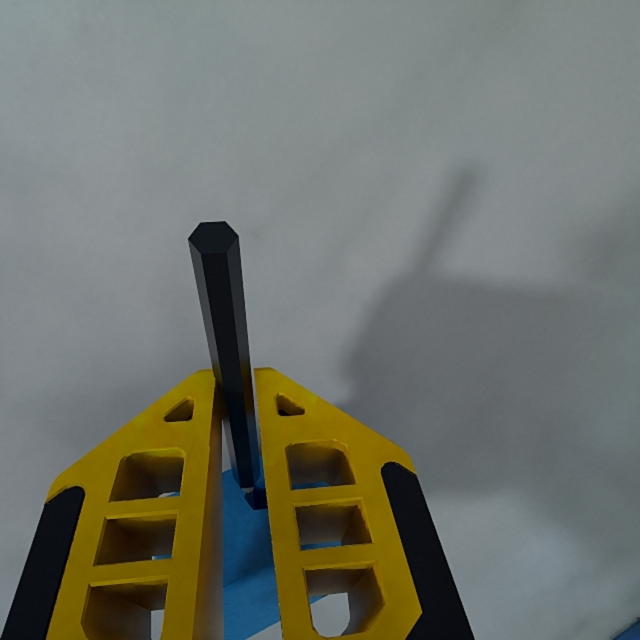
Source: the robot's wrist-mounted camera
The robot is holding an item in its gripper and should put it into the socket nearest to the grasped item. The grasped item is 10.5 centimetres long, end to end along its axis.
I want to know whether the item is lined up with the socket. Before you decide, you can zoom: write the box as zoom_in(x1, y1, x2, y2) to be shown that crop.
zoom_in(190, 410, 290, 510)
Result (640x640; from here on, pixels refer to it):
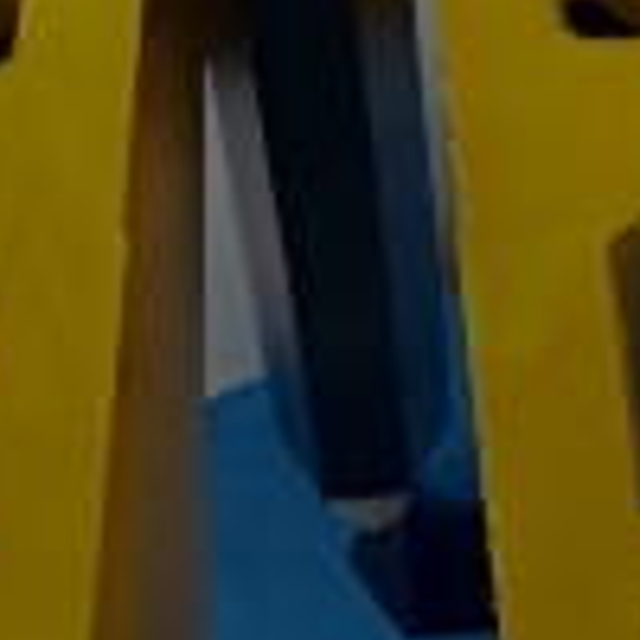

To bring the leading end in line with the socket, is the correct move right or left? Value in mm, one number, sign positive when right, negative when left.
3.4
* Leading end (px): [381, 535]

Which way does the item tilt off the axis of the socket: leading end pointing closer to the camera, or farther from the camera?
Farther

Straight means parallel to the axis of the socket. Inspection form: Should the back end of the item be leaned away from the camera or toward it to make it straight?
The back end should be leaned 8° away from the camera.
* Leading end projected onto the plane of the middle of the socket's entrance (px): [383, 553]
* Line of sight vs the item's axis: 20°
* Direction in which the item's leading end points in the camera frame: [-0.05, 0.60, 0.80]
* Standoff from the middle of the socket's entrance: 1.8 mm
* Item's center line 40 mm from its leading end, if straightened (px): [322, 22]
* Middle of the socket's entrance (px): [456, 544]
